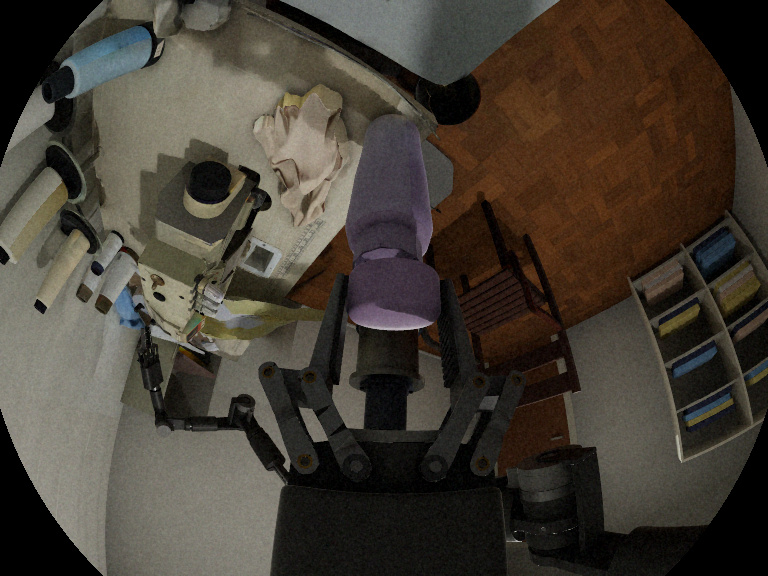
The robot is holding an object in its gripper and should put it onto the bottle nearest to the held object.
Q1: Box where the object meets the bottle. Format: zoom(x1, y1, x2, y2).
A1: zoom(320, 150, 490, 320)
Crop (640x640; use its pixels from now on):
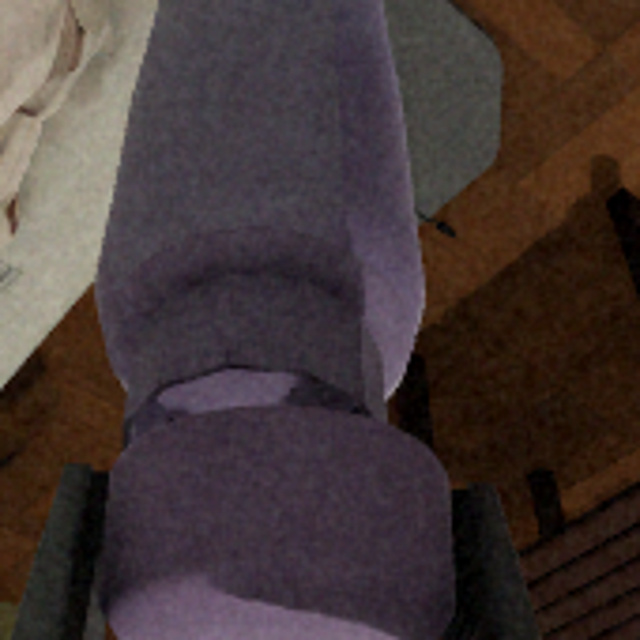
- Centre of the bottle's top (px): (253, 458)
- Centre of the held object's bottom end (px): (278, 484)
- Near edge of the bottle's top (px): (254, 362)
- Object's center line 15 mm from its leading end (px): (277, 569)
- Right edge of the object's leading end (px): (445, 487)
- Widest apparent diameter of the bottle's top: 265 px
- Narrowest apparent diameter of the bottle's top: 170 px
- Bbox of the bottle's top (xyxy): [122, 364, 386, 535]
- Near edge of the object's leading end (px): (284, 402)
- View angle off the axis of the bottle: 50 degrees
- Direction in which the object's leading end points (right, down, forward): [0.03, -0.92, 0.38]
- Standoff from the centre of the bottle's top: 16 mm
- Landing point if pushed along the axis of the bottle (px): (280, 412)
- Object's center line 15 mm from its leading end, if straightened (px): (277, 559)

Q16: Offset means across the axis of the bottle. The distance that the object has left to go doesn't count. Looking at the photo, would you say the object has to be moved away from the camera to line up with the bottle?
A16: Yes

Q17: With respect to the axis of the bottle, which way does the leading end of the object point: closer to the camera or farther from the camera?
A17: Closer

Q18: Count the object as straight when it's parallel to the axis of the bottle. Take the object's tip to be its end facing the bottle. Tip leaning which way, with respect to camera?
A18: Toward the camera.

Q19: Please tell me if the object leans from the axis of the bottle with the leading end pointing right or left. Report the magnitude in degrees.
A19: 1 degree left

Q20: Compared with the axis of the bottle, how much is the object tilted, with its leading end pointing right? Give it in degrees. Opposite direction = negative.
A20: -1

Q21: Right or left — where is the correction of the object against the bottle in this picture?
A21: Left

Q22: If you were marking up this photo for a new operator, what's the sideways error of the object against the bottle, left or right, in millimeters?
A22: Right, 5 mm
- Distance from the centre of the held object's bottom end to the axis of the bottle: 14 mm
